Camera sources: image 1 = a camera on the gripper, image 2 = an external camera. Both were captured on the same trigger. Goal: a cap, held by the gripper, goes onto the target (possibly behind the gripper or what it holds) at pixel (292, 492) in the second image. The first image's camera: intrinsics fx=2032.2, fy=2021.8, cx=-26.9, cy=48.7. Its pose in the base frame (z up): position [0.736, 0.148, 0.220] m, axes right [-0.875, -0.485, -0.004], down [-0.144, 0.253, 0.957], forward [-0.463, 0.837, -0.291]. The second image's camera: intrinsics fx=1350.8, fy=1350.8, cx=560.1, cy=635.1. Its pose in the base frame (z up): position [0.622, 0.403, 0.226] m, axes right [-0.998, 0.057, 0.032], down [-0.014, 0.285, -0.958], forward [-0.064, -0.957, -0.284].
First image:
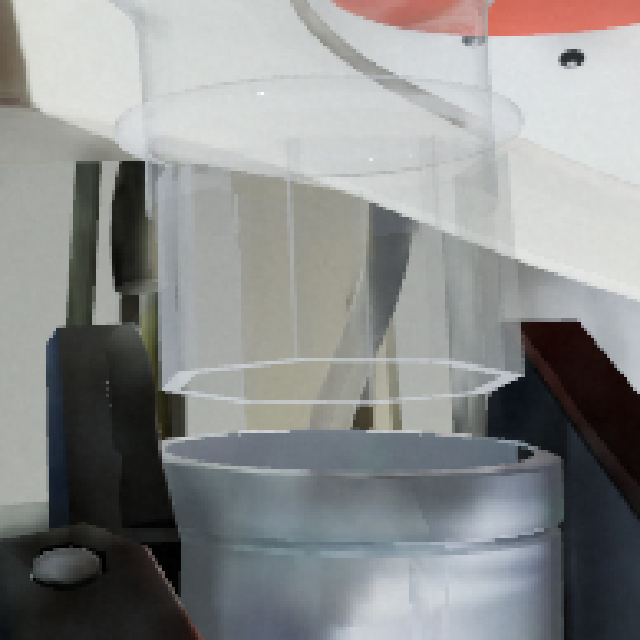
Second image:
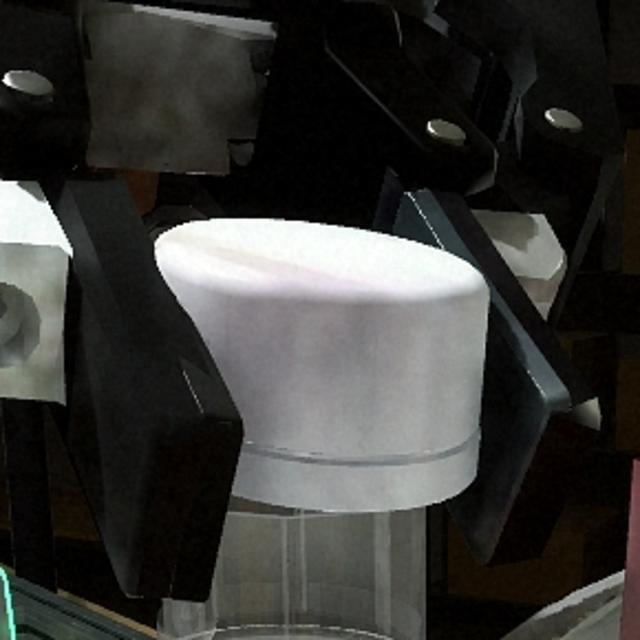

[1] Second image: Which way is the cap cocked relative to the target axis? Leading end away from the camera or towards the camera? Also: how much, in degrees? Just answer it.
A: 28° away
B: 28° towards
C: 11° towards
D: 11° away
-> D
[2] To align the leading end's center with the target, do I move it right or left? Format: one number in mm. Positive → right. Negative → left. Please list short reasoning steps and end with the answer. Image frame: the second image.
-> Leading end at (315, 452), target at (292, 492)
Gap along the axis ≈ 4.5 mm
Pushed straight on, it lands at (315, 497)
Its miss has a component of 23.7 px right
Scale that way ≈ 10.14 px/mm
Offset = 23.7 / 10.14 = 2.3 mm
=> -2.3
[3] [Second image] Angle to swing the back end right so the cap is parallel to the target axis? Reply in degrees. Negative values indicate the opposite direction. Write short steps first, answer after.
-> Leading end at (315, 452)
10 mm back along its center line: (321, 353)
If it were straight, that would be at (313, 349)
The difference has a component of 8.6 px right
At about 10.59 px/mm, that's 8.6 / 10.59 = 0.8 mm
Its back end leans asin(0.8 / 10) = 5° that way, so its leading end points left
=> -5
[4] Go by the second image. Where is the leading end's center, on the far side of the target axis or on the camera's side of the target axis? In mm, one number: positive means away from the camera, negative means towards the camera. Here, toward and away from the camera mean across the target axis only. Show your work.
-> The second image: leading end at (315, 452), target at (292, 492)
The first image: leading end at (346, 449), target at (335, 383)
Let g be the gap along the axis, d the offset away from the second image's camera, and s the offset to the right in the second image
s ≈ 2.3 mm
In the second image it looks 3.9 mm out along the axis: 0.98 g + 0.18 d = 3.9
In the first image it looks 0.5 mm across the axis (right is positive): 0.53 d + 0.85 s = 0.5
Solving: g = 4.5 mm, d = -2.7 mm
=> -2.7
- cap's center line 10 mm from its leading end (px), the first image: (348, 585)
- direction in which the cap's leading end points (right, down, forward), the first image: [0.00, -1.00, 0.09]
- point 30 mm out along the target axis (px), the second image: (284, 179)
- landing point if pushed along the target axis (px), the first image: (343, 389)
